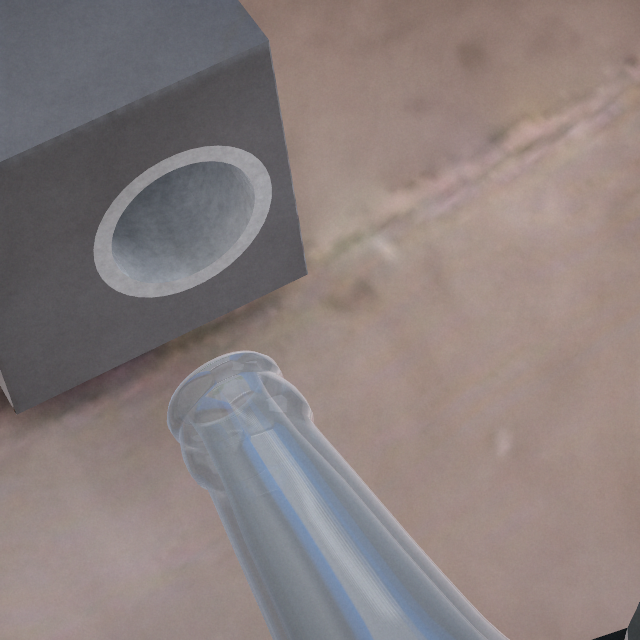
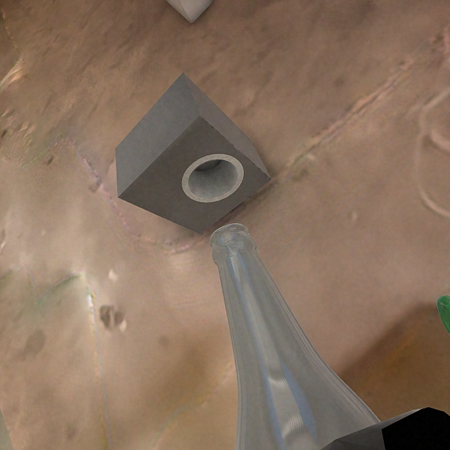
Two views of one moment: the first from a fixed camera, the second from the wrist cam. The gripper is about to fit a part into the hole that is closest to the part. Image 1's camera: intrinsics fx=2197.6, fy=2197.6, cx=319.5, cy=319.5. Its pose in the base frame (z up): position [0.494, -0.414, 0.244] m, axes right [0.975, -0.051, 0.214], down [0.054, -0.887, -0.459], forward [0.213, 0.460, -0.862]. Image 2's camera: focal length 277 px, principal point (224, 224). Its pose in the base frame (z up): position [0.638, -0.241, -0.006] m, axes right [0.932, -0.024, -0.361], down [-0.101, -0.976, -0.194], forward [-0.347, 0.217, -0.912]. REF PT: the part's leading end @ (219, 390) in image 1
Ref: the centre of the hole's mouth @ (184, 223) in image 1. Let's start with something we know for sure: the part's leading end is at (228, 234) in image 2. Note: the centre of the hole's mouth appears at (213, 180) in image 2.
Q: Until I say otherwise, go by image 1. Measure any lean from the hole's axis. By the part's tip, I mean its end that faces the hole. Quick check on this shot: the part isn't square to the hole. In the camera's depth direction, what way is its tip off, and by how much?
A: Toward the camera, 2.7°

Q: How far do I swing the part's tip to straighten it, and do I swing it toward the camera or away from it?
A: 2.7°, away from the camera

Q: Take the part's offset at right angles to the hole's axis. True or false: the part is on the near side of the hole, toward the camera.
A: False

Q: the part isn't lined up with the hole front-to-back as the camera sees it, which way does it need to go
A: forward, toward the camera
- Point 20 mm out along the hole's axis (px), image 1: (224, 282)
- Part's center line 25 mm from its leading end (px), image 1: (272, 475)
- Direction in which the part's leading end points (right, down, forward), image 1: [-0.47, -0.70, 0.54]
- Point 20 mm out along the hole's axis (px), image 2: (220, 200)
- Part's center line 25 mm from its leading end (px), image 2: (240, 267)
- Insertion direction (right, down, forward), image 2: [-0.26, -0.77, 0.59]
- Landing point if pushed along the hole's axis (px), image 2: (215, 197)
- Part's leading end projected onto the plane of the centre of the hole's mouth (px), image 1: (150, 284)
